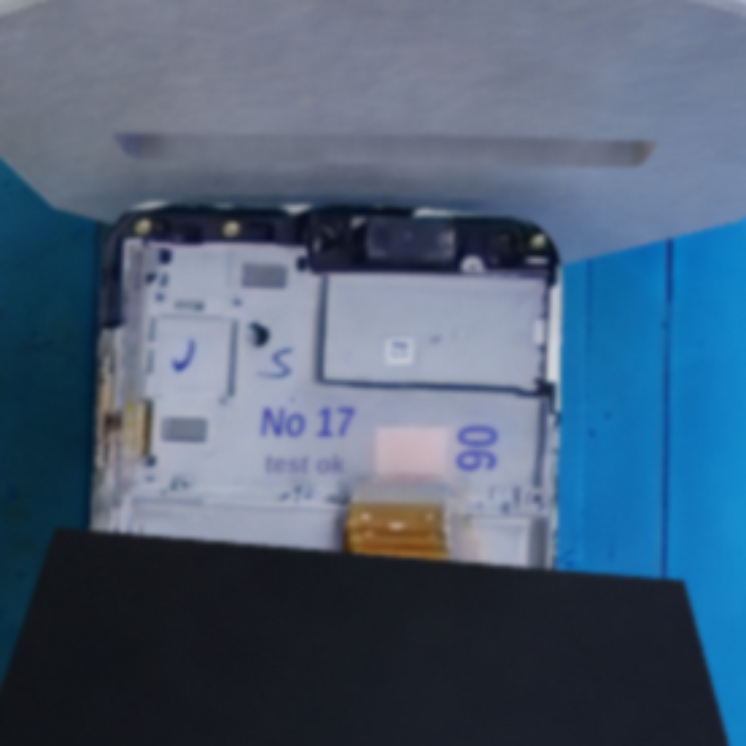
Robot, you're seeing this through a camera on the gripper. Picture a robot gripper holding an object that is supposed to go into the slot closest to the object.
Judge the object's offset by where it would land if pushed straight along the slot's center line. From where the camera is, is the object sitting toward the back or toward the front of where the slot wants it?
back

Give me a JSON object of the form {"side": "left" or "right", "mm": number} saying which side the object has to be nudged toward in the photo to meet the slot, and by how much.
{"side": "right", "mm": 7}
